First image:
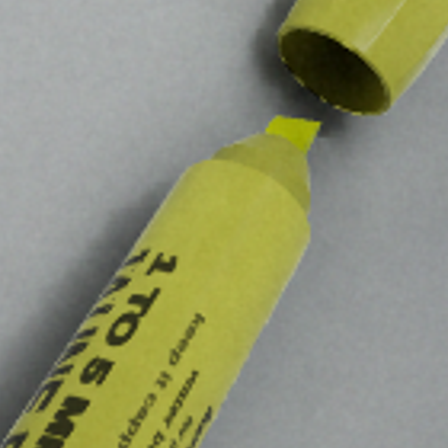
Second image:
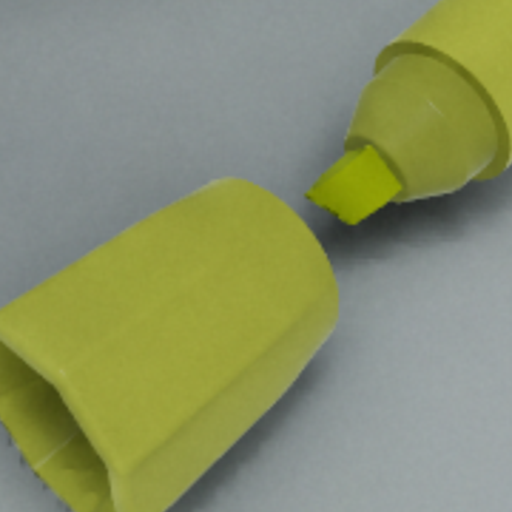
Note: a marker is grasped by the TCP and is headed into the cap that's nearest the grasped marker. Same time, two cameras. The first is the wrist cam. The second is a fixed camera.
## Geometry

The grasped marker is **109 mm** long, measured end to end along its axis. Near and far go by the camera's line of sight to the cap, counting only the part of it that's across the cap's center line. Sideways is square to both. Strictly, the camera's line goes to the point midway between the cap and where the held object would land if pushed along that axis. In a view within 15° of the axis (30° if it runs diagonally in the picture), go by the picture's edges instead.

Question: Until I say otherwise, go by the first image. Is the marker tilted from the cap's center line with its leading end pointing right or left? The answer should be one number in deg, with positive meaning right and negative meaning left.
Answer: -4
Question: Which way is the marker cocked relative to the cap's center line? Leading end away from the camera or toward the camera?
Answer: Away
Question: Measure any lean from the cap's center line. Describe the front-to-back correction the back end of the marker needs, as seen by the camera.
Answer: Leaning away from the camera
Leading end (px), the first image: [305, 118]
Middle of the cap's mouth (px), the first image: [332, 72]
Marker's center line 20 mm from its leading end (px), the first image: [232, 240]
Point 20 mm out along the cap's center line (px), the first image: [241, 200]
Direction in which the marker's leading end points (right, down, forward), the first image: [0.34, -0.65, 0.67]
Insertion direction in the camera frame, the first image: [0.49, -0.73, 0.48]
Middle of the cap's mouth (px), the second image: [265, 261]
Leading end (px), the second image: [318, 212]
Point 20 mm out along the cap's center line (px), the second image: [403, 153]
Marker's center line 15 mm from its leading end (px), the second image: [428, 114]
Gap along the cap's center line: 7.2 mm
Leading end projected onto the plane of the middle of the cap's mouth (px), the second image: [263, 254]
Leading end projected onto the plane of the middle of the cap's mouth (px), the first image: [337, 73]
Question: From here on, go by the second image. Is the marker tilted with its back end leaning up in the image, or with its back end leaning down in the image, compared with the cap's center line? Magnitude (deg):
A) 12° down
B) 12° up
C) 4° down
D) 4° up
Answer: D
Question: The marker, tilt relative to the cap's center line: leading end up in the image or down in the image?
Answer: Down
